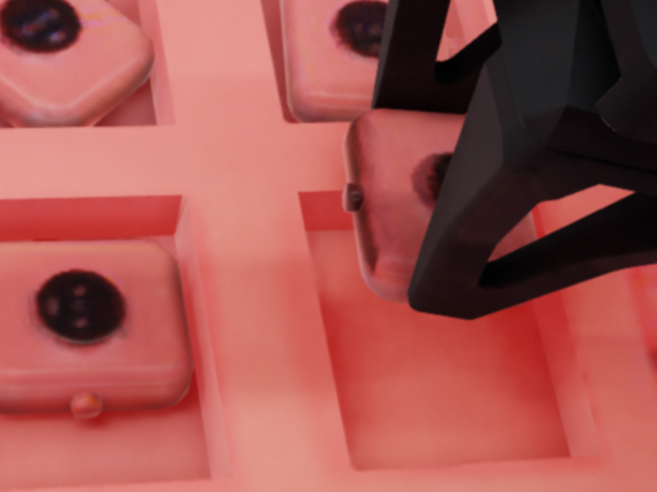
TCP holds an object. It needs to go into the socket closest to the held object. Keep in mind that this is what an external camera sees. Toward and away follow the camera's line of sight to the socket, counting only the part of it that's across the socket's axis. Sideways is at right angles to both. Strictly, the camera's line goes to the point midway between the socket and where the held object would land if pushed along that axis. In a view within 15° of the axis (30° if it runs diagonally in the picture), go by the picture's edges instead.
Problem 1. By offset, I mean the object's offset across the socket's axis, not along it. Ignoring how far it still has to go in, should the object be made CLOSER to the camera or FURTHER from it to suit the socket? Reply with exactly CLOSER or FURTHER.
CLOSER
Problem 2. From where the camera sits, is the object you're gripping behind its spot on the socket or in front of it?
Behind
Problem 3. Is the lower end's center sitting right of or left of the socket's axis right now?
Left
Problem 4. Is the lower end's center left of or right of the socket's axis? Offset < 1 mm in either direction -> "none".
Left
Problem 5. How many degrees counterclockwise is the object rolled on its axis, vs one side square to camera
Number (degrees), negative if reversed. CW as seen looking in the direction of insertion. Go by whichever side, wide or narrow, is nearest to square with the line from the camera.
32
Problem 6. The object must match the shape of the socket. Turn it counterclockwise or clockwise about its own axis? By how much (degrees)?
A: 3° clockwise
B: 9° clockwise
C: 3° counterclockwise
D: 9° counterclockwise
C
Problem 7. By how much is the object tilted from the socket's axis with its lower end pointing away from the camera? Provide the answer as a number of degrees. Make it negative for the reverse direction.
-2
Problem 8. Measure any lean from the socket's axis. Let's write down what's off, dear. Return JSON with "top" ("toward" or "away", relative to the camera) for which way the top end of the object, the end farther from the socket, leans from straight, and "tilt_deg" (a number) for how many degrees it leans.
{"top": "away", "tilt_deg": 2}
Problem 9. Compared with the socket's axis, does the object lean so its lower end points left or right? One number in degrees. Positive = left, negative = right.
4
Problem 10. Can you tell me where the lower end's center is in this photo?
[435, 218]
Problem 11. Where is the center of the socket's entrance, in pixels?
[446, 320]
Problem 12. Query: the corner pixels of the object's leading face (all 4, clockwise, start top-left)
[336, 125], [501, 137], [537, 314], [363, 305]
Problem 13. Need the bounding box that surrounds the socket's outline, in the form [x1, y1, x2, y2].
[296, 185, 605, 471]
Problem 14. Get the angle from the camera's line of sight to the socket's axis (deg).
36°
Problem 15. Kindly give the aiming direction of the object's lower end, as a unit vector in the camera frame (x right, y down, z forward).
[-0.25, 0.57, 0.78]
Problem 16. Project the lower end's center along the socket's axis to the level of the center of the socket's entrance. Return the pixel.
[427, 238]
